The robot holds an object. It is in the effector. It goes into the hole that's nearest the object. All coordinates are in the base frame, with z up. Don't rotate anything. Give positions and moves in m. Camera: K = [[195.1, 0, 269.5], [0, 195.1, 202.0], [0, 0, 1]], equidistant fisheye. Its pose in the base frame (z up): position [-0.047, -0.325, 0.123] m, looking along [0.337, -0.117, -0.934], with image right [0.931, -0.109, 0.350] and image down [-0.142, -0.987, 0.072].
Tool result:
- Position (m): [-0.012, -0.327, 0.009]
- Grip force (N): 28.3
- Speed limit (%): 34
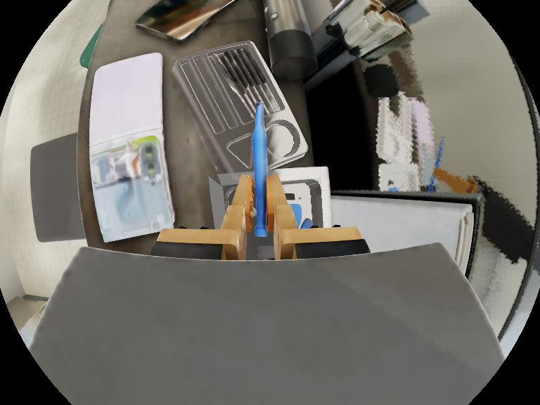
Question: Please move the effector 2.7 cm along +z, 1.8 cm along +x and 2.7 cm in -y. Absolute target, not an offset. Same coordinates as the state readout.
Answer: [0.006, -0.354, 0.036]
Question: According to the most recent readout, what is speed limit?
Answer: 34%
